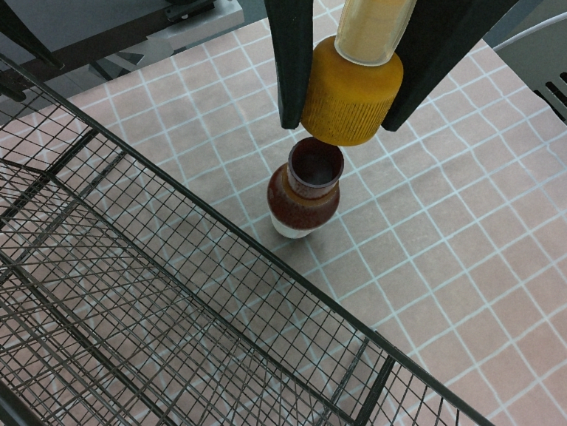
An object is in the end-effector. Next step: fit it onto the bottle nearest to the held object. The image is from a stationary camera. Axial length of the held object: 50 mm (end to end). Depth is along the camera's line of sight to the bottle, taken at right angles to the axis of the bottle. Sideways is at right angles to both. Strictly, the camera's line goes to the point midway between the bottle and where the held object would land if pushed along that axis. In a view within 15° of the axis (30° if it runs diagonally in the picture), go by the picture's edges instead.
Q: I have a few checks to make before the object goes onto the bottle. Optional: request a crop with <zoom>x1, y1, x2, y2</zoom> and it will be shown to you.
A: <zoom>230, 0, 490, 260</zoom>
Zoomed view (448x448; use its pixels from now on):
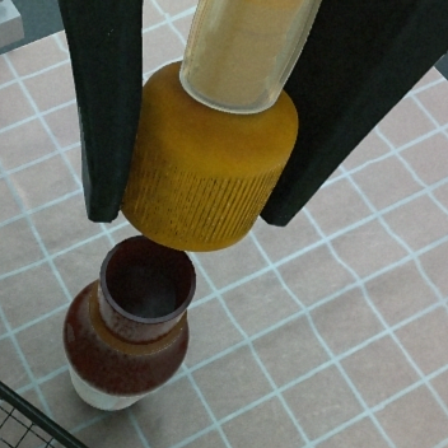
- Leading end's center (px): (184, 200)
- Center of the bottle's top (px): (148, 277)
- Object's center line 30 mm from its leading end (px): (254, 19)
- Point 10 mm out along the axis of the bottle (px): (157, 255)
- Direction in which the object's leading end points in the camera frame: [-0.08, 0.42, 0.90]
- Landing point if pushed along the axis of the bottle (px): (174, 224)
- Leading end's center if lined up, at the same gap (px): (155, 258)
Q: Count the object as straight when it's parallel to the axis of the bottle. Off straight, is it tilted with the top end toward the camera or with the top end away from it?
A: Top away
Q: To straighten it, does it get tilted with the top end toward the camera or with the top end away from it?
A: Top toward
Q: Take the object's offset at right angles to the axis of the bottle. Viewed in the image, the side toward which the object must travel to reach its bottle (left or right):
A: Left
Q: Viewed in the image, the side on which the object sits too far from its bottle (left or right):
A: Right
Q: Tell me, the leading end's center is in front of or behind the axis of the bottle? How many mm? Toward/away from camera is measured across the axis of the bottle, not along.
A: Behind, 16.5 mm
